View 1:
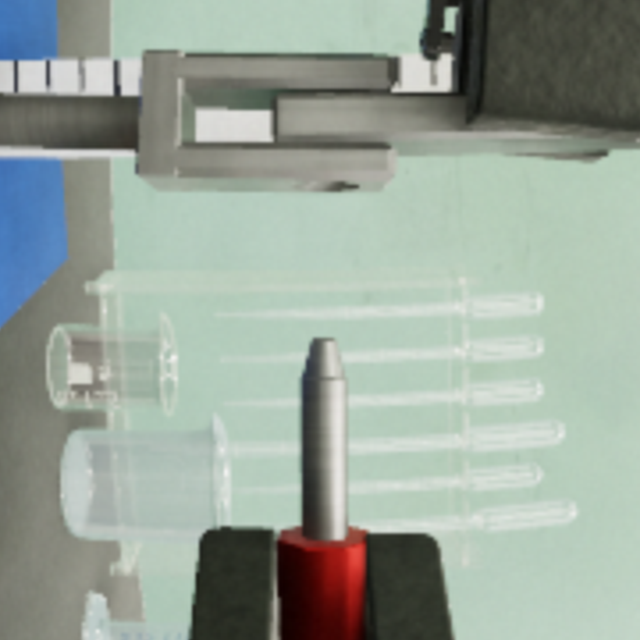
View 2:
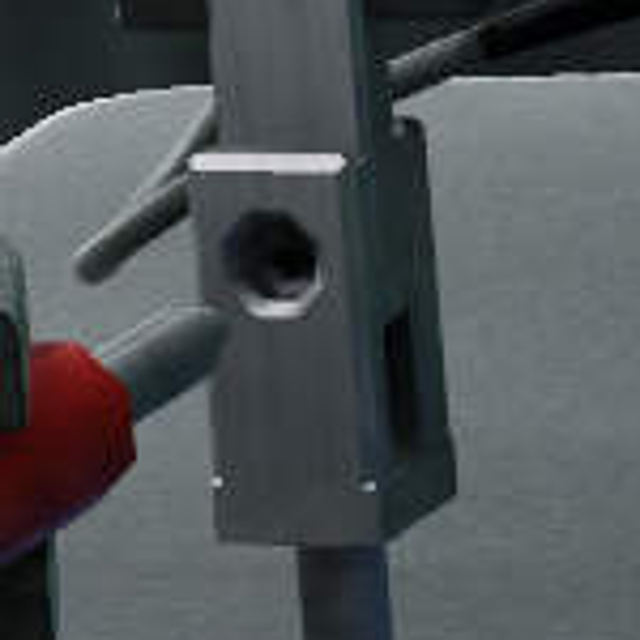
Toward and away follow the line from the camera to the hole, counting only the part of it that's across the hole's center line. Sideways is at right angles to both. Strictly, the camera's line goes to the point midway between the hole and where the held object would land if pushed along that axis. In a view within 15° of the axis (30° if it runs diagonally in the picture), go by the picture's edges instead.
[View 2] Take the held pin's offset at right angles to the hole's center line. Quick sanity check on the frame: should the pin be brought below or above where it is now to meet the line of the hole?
Above
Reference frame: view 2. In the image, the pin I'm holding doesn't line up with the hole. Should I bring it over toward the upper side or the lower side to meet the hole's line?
upper
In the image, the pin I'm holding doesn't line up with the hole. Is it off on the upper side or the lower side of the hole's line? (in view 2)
lower
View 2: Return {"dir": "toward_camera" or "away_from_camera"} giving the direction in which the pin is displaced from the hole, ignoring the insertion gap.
{"dir": "toward_camera"}
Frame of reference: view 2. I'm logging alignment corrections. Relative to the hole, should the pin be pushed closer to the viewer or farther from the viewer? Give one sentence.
It should be pushed farther from the viewer.
